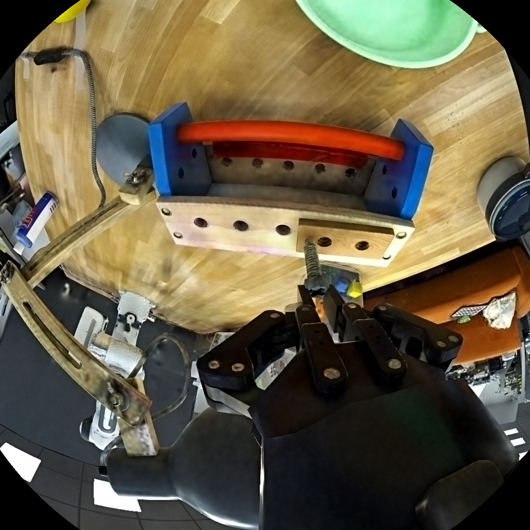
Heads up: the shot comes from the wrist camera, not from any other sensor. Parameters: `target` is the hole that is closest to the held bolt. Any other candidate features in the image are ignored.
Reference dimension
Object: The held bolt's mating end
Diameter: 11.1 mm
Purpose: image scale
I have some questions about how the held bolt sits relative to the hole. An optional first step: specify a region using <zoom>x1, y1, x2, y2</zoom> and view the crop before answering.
<zoom>260, 210, 360, 310</zoom>
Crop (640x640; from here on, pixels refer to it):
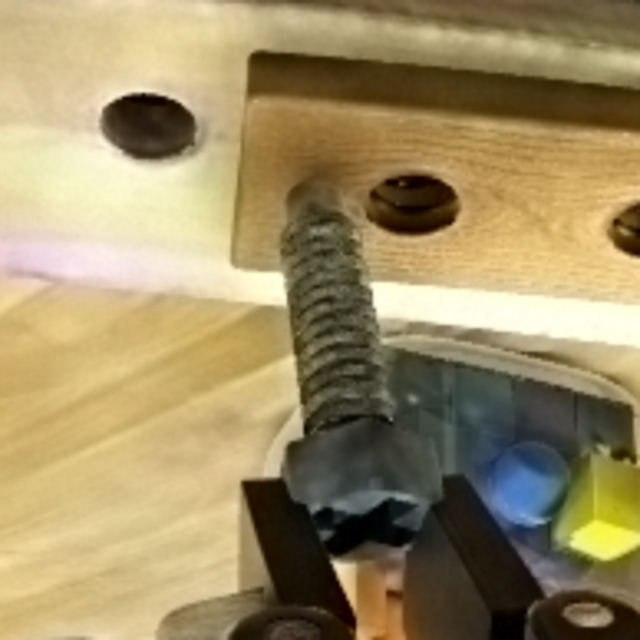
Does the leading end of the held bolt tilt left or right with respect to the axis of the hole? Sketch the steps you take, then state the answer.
Leading end at (313, 196)
50 mm back along its center line: (361, 522)
If it were straight, that would be at (300, 529)
The difference has a component of 60.6 px right
At about 8.37 px/mm, that's 60.6 / 8.37 = 7.2 mm
Its rear end leans asin(7.2 / 50) = 8° that way, so its leading end points left
So: left
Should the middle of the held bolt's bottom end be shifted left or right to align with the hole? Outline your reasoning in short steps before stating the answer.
Leading end at (313, 196), hole at (412, 206)
Gap along the axis ≈ 3.3 mm
Pushed straight in, it lands at (313, 178)
Its miss has a component of 98.7 px left
Scale that way ≈ 7.06 px/mm
Offset = 98.7 / 7.06 = 14.0 mm
So: right
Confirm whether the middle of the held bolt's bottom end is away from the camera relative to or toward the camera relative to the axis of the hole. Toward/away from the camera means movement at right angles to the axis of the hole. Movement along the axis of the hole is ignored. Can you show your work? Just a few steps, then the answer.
Leading end at (313, 196), hole at (412, 206)
Gap along the axis ≈ 3.3 mm
Pushed straight in, it lands at (313, 178)
Its miss has a component of 28.1 px toward the camera
Scale that way ≈ 4.46 px/mm
Offset = 28.1 / 4.46 = 6.3 mm
So: toward
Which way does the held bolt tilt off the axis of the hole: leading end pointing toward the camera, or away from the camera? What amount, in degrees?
away, 1°
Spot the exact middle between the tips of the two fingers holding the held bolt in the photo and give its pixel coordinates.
(351, 553)
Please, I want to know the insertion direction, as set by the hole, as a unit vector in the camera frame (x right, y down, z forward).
[0.13, -0.85, 0.52]
